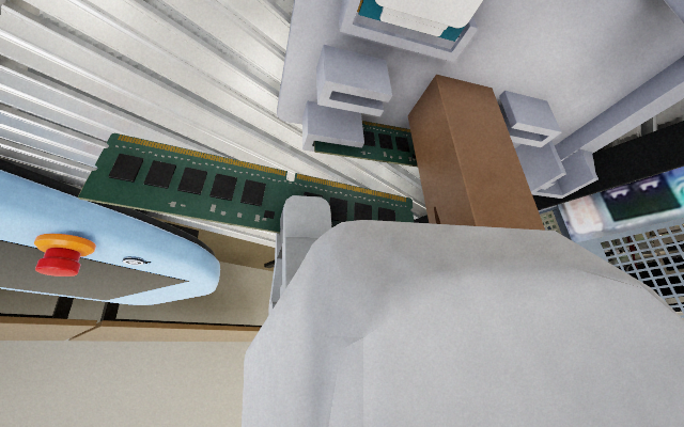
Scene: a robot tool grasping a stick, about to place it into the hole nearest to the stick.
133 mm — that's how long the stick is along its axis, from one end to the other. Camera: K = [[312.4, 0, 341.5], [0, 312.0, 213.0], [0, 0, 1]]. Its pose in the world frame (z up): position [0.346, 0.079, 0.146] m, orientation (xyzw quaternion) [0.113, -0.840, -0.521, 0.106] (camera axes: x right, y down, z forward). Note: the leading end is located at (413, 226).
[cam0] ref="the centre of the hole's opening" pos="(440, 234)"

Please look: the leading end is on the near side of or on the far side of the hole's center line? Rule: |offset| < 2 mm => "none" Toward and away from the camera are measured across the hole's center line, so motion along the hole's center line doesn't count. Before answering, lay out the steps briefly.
Leading end at (413, 226), hole at (440, 234)
Gap along the axis ≈ 15.9 mm
Pushed straight in, it lands at (441, 228)
Its miss has a component of 0.9 px to the near side
Scale that way ≈ 1.21 px/mm
Offset = 0.9 / 1.21 = 0.7 mm
So: none

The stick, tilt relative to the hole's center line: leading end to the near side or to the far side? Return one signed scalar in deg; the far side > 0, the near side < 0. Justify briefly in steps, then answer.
If it were straight, the stick would be seen about 60° from end-on
It's seen about 63° from end-on
Its tail end leans 63 - 60 = 3° to the far side, so its leading end points to the near side
So: -3

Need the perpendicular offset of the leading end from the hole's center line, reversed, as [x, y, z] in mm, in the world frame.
[0.0, 2.0, 2.5]

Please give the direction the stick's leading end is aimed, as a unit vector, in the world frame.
[-0.99, 0.00, 0.12]

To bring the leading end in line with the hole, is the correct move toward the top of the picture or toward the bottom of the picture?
down

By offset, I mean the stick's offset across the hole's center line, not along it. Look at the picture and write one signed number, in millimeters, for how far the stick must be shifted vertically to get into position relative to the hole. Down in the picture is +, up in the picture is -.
+3.2 mm

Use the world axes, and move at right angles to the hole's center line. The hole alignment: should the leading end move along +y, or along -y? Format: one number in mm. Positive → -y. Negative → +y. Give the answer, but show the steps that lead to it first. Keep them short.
Move toward the bottom of the picture ≈ 3.2 mm, along [0.00, 0.42, 0.91]
Move to the far side ≈ 0.8 mm, along [0.00, 0.91, -0.42]
y: 3.2 × 0.42 + 0.8 × 0.91 = 2.1 mm
So: -2.1
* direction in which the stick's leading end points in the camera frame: [0.95, 0.19, 0.24]
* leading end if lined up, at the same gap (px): (412, 232)
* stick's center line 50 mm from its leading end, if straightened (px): (311, 218)
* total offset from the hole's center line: 3.2 mm
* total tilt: 7 degrees
